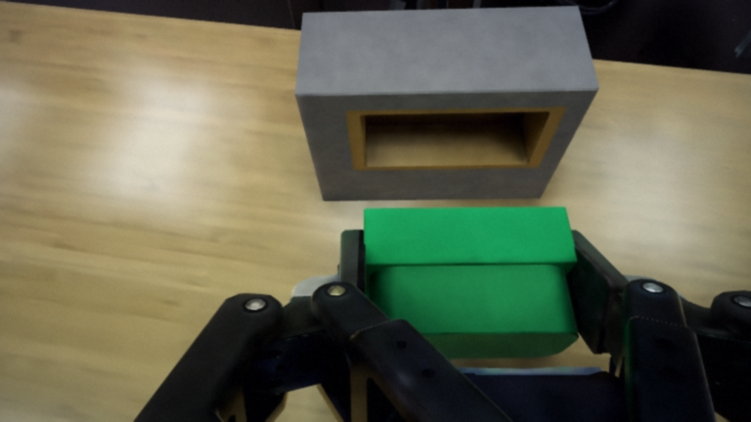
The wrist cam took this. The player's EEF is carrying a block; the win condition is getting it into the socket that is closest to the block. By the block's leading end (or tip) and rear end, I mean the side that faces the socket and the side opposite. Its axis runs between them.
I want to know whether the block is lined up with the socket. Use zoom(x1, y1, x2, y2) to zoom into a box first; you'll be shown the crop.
zoom(240, 40, 570, 370)
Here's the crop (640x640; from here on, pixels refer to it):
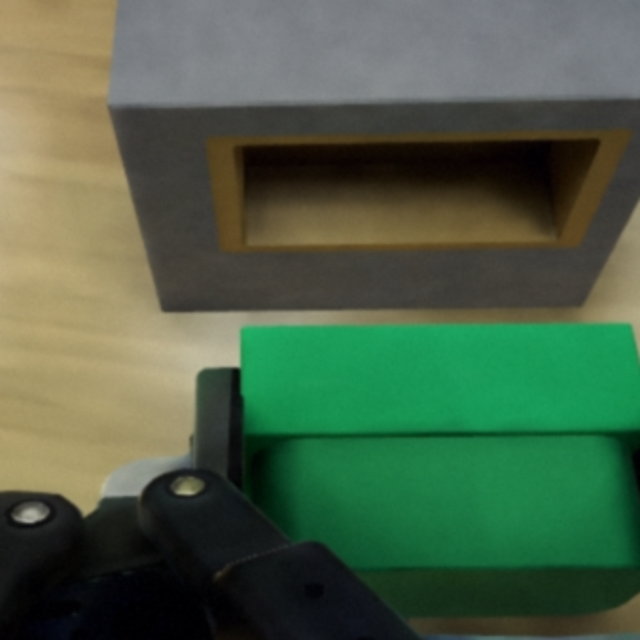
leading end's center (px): [422, 369]
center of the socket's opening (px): [407, 196]
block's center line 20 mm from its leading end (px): [434, 478]
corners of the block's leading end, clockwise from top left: [240, 325], [633, 322], [576, 407], [241, 410]
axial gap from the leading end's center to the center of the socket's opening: 36.4 mm
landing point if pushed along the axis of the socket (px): [408, 196]
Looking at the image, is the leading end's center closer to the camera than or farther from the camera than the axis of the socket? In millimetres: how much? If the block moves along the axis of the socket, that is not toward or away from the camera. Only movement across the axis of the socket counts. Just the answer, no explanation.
0.0 mm
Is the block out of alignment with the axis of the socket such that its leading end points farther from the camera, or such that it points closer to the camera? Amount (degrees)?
2° farther
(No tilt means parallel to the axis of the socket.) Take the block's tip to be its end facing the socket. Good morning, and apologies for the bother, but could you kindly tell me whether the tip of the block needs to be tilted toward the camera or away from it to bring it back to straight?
Toward
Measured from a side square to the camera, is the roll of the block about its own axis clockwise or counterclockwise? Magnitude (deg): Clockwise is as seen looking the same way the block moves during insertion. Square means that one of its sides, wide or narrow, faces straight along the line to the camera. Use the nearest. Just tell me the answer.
12° clockwise
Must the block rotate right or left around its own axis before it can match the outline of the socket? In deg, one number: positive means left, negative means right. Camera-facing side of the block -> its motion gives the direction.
3
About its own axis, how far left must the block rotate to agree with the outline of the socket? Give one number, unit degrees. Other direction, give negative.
3
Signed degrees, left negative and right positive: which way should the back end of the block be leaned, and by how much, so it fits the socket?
-2°
